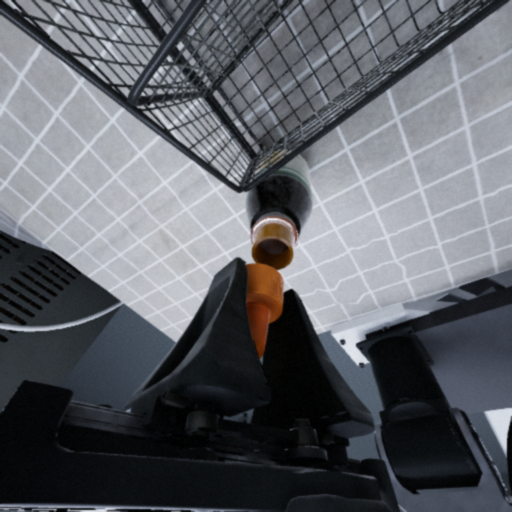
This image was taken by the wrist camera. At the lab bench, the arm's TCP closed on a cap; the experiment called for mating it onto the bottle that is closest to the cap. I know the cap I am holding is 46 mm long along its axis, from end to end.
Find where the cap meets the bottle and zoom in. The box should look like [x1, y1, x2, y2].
[160, 200, 320, 360]
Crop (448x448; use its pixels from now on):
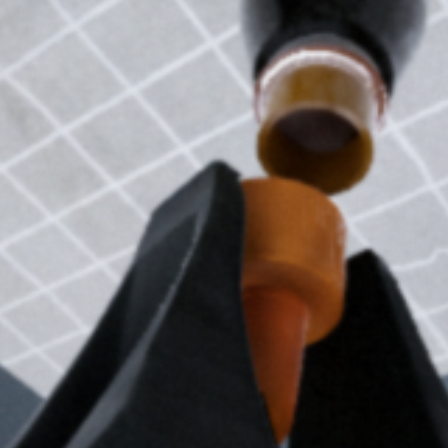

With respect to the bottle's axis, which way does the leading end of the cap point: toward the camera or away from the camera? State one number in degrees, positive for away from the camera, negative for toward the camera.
-6

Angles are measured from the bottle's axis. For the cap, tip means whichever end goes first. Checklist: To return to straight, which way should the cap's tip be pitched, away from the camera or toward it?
The tip should be pitched 6° away from the camera.

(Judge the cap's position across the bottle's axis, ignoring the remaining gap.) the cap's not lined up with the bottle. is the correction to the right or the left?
to the right

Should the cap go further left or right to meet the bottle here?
right

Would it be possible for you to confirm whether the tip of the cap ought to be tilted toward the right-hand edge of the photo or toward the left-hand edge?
It ought to be tilted toward the right-hand edge.

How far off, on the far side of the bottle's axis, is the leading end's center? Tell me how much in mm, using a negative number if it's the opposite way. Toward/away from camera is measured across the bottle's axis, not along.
13.0

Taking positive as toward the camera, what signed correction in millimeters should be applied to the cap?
+13.0 mm
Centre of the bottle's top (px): (314, 151)
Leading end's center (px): (271, 230)
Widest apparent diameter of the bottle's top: 117 px
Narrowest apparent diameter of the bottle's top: 95 px
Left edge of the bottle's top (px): (255, 141)
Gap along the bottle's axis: 12.5 mm
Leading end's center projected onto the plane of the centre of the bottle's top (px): (278, 193)
